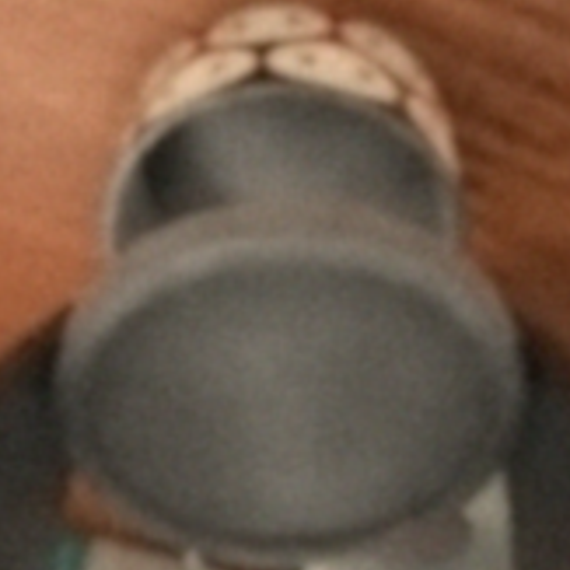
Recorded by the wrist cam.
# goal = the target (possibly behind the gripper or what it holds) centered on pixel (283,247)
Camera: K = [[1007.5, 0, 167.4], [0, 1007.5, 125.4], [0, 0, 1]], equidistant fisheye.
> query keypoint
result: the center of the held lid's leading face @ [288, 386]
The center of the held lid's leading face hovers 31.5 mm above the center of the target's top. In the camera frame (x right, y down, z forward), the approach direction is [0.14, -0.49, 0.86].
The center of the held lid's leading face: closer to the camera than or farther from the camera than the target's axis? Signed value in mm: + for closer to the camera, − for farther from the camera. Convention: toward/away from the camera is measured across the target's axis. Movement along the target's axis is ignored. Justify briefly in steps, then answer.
Leading end at [288, 386], target at [283, 247]
Gap along the axis ≈ 31.5 mm
Pushed straight on, it lands at [296, 258]
Its miss has a component of 10.0 px farther from the camera
Scale that way ≈ 4.72 px/mm
Offset = 10.0 / 4.72 = 2.1 mm
Final answer: -2.1

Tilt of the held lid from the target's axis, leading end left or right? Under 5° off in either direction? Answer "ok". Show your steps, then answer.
Leading end at [288, 386]
10 mm back along its center line: [288, 436]
If it were straight, that would be at [285, 435]
The difference has a component of 3.2 px right
At about 7.21 px/mm, that's 3.2 / 7.21 = 0.4 mm
Its back end leans asin(0.4 / 10) = 2° that way, so its leading end points left
Final answer: ok

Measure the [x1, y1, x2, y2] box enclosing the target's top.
[100, 82, 467, 381]
